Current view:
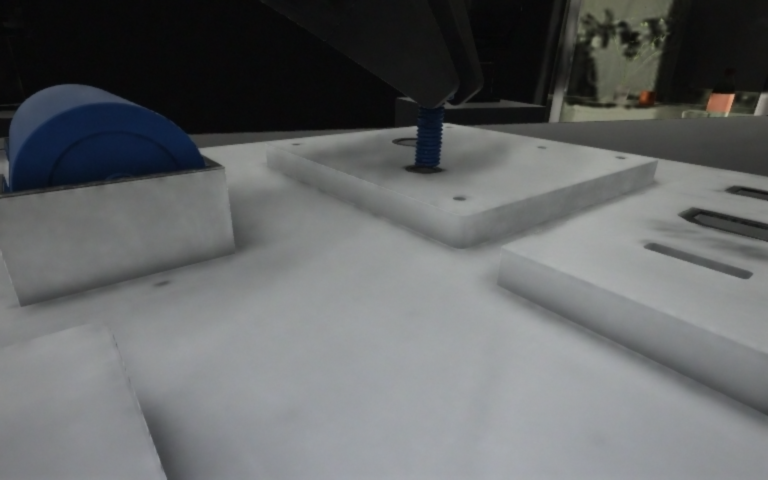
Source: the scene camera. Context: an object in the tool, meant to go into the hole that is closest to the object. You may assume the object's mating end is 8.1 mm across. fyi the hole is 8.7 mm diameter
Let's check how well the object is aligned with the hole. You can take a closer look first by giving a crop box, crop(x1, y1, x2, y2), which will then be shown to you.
crop(370, 90, 490, 210)
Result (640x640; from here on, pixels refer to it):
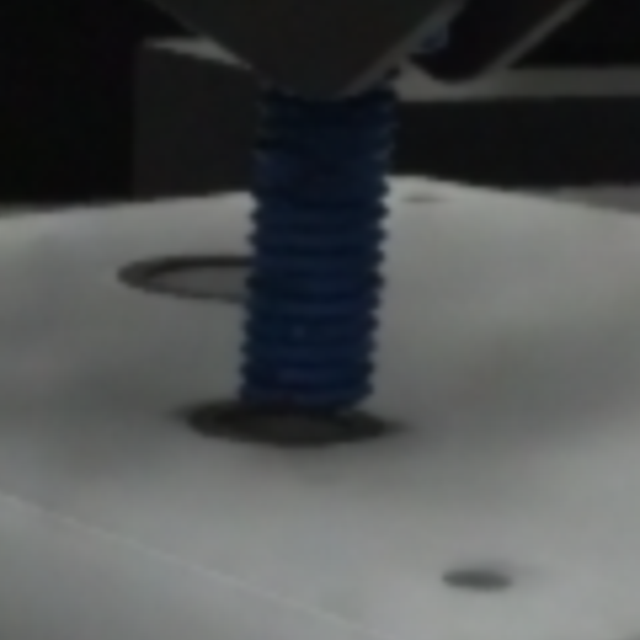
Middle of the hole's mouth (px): x=284, y=421
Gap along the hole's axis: 3 mm
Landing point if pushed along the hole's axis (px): x=301, y=438

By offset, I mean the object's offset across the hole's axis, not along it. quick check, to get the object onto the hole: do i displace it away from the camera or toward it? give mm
away from the camera, 4 mm

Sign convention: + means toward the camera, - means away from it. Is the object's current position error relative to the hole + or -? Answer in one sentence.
The error is +.

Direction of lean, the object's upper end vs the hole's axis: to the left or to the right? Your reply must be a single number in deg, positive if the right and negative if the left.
1
